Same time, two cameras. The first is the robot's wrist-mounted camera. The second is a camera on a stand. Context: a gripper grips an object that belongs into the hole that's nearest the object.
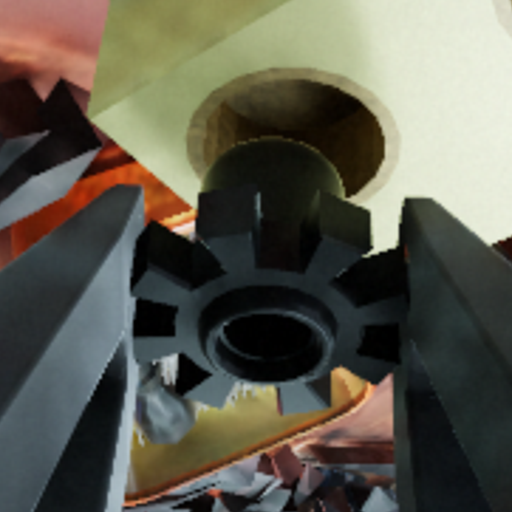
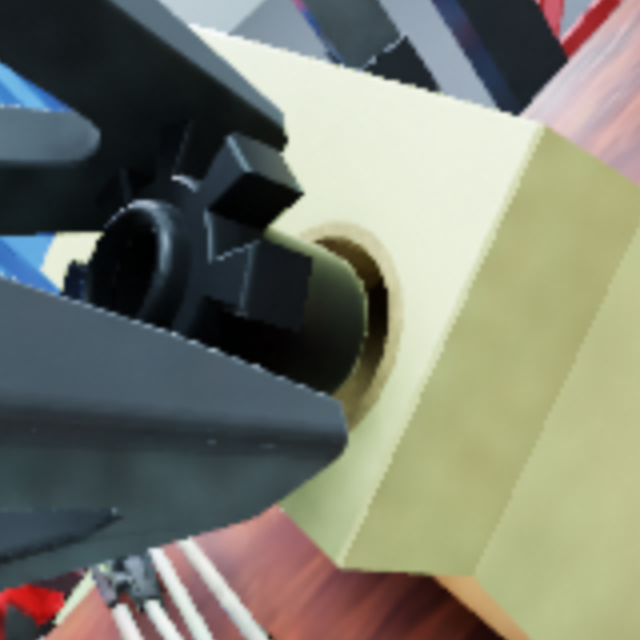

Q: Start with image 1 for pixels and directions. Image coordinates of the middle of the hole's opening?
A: [293, 148]
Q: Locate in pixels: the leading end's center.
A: [272, 183]
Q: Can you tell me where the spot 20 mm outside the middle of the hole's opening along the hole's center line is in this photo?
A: [289, 310]
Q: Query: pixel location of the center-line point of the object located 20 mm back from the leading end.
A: [266, 349]
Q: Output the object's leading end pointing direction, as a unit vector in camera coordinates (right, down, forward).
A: [0.02, -0.66, 0.75]
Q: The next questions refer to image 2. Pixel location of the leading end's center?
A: [316, 332]
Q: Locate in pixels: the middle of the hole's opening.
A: [314, 332]
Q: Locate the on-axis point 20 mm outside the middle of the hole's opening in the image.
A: [129, 277]
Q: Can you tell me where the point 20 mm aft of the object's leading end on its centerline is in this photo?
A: [117, 275]
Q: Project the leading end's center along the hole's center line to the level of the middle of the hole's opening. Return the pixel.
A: [336, 338]
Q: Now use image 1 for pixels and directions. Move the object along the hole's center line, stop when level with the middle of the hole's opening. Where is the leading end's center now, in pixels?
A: [273, 164]
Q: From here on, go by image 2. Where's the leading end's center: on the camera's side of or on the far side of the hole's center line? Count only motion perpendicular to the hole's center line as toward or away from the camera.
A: camera's side
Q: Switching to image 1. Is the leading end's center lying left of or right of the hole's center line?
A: left
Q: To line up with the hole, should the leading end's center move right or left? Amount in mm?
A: right, 1.9 mm
